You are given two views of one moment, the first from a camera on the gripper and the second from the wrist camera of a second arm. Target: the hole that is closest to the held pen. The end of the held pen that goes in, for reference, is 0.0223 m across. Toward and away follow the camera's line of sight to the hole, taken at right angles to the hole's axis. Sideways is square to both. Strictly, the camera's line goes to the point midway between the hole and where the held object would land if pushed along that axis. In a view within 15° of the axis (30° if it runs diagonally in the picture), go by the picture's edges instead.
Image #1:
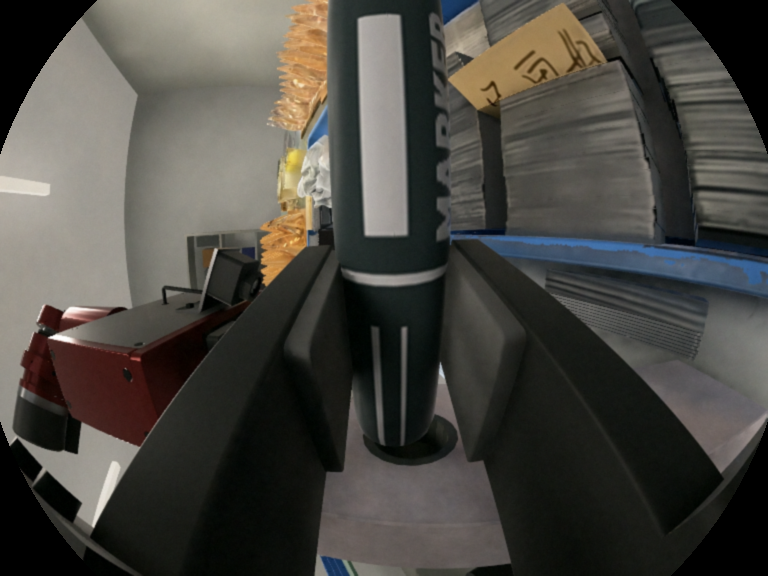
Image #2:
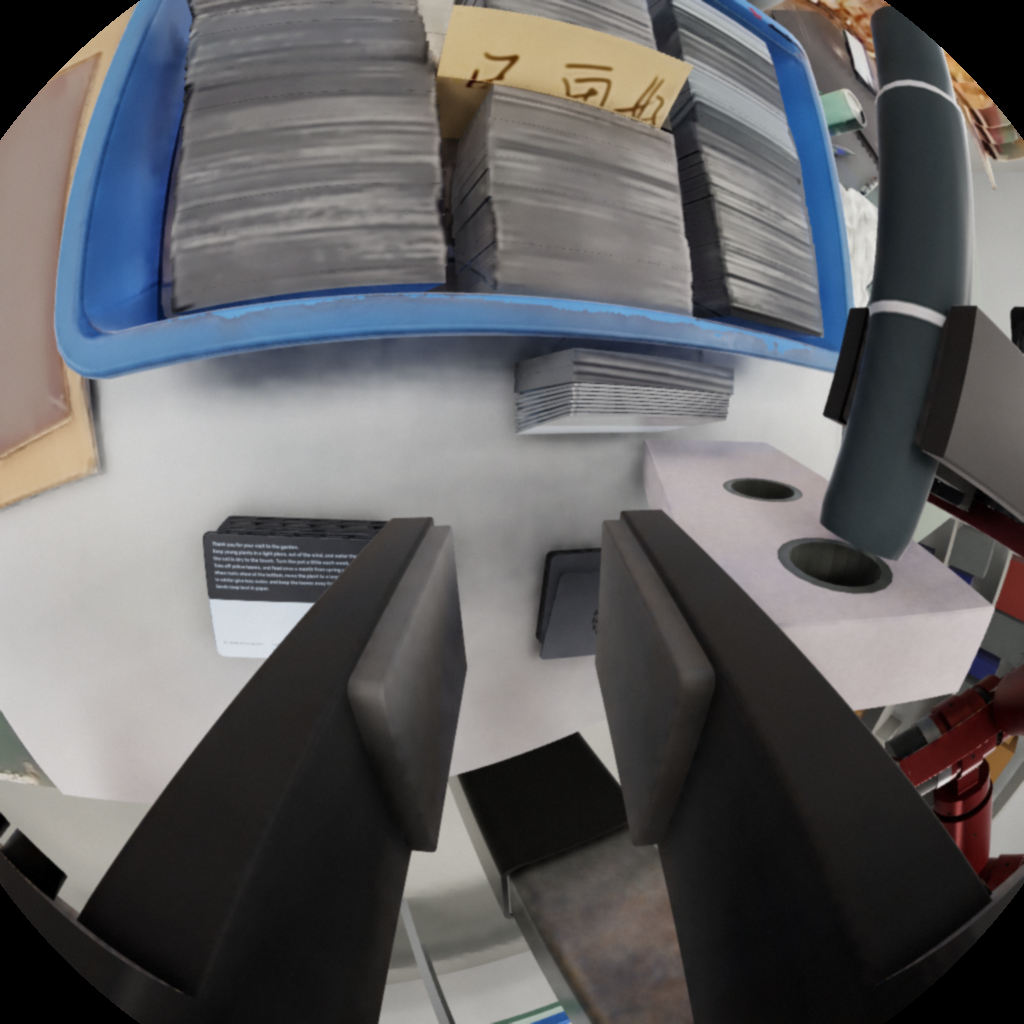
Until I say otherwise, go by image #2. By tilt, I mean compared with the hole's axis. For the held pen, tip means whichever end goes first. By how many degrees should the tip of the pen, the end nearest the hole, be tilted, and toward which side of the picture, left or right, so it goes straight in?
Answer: 11° to the right
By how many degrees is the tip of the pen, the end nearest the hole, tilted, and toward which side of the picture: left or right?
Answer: 11° to the left
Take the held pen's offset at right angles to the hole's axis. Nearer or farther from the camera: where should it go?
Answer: farther
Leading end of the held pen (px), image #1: [394, 418]
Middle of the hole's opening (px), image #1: [410, 434]
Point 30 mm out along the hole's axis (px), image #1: [411, 345]
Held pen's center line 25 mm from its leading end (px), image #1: [394, 349]
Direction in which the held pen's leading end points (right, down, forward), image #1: [0.03, 0.93, 0.37]
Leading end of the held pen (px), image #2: [860, 538]
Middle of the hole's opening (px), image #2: [835, 562]
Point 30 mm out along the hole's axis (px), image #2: [856, 430]
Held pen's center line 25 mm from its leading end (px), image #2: [897, 427]
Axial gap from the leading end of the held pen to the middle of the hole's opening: 7.6 mm
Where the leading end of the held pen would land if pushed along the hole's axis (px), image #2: [852, 571]
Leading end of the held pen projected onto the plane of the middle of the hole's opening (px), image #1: [395, 438]
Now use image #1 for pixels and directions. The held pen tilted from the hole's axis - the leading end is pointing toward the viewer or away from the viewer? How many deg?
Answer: Away, 15°
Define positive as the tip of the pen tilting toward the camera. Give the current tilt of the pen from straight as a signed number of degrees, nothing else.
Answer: -15
